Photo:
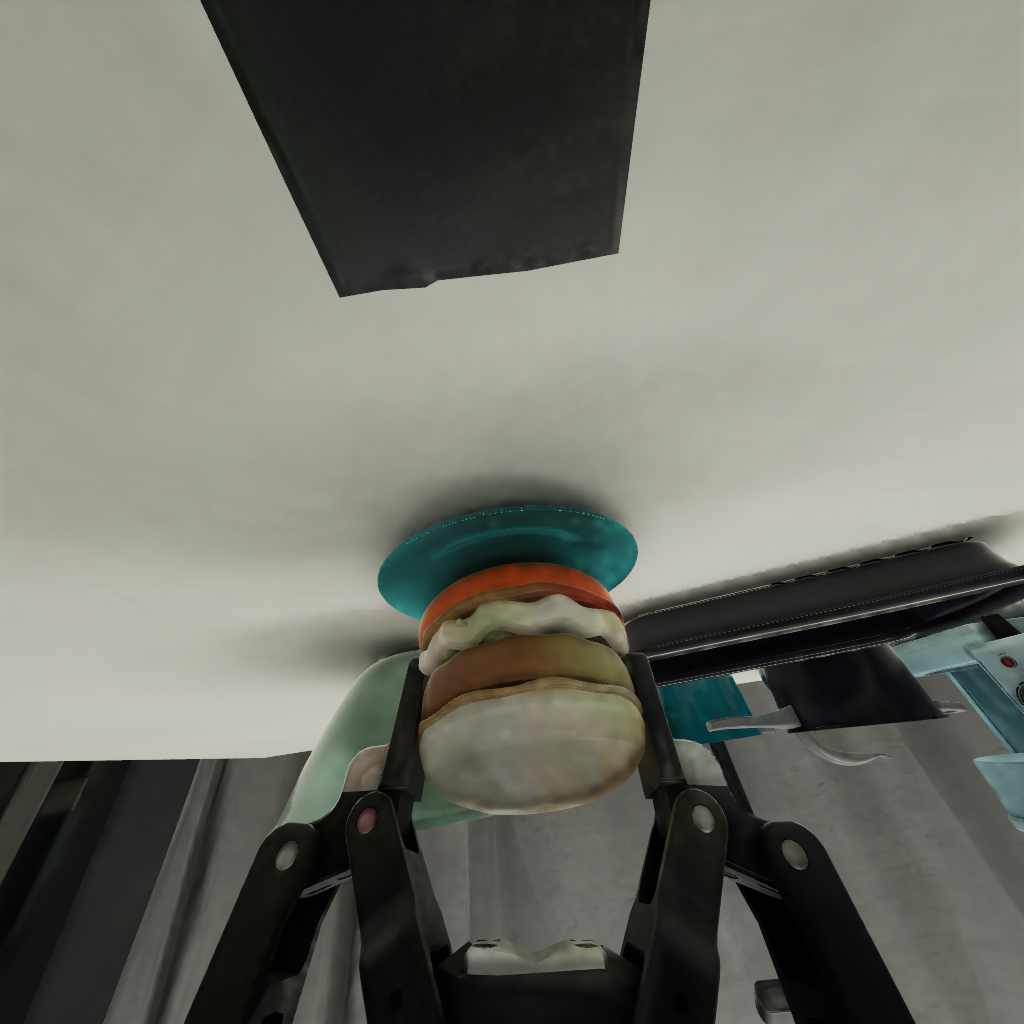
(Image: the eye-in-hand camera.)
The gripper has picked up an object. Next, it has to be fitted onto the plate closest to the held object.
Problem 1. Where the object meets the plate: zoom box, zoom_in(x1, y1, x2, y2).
zoom_in(290, 430, 780, 920)
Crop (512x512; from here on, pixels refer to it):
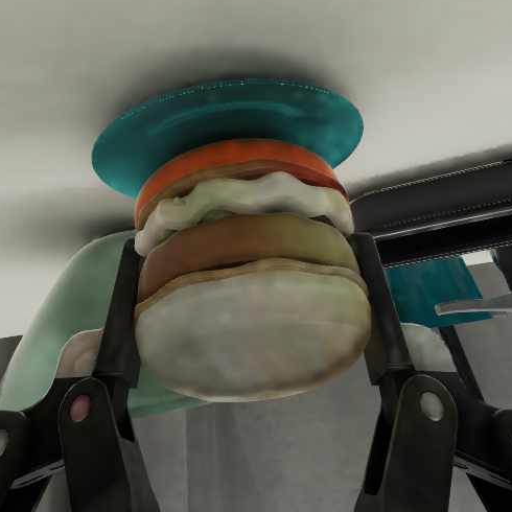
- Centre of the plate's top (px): (231, 161)
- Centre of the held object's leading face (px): (237, 198)
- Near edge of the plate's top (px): (220, 83)
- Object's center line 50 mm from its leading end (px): (257, 353)
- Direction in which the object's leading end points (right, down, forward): [-0.10, -0.65, 0.75]
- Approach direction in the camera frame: [-0.12, -0.80, 0.59]
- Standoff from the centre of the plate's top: 11.5 mm
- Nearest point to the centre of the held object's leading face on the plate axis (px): (234, 190)
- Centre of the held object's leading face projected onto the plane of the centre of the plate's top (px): (234, 171)

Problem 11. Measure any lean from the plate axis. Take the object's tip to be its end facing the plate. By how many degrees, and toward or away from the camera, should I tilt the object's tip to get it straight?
12.7 degrees, toward the camera.

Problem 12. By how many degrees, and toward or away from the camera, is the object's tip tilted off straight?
12.7 degrees, away from the camera.

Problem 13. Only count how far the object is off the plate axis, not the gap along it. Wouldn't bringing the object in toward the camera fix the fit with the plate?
Yes

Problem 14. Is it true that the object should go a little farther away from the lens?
No
